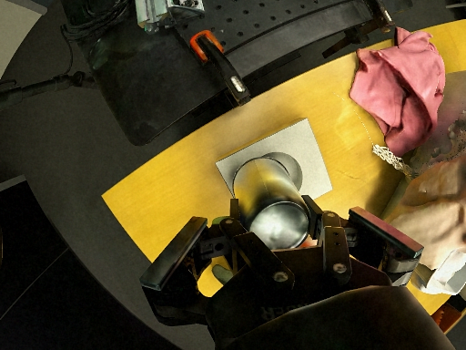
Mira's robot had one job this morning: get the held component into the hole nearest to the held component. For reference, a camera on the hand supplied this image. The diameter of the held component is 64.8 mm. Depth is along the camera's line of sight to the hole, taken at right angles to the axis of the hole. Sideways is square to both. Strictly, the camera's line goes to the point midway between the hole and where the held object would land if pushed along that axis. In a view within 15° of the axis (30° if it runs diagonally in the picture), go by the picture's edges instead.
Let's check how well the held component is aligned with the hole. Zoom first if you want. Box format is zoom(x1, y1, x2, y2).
zoom(150, 130, 310, 290)
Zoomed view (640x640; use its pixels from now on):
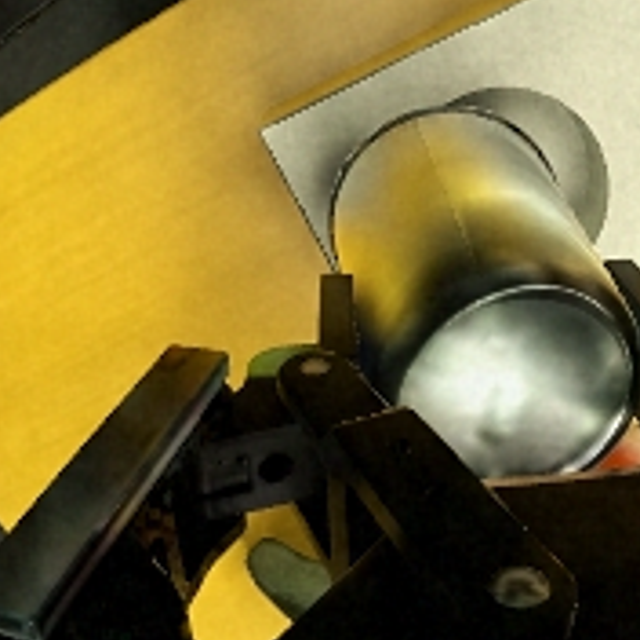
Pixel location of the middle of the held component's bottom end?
(446, 220)
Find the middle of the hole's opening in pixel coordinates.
(501, 200)
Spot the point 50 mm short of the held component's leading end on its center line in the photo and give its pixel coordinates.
(477, 299)
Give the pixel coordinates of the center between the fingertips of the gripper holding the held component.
(476, 303)
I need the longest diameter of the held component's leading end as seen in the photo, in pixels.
234 px
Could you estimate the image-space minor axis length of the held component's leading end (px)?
218 px
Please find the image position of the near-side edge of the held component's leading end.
(386, 122)
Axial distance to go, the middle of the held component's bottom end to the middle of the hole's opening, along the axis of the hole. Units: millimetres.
Unclear from this far: probably 1 to 27 mm. A closer look would settle it.
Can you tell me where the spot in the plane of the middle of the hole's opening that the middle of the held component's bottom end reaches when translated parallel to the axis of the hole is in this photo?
(435, 196)
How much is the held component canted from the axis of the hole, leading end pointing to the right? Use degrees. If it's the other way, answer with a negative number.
1
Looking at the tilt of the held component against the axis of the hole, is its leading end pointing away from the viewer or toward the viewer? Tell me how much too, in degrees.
Toward, 1°
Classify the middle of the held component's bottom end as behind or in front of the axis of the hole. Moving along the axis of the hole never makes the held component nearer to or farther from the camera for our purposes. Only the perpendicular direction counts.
In front
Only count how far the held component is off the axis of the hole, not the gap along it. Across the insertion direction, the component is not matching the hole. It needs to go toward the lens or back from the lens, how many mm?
Back from the lens, 12 mm.
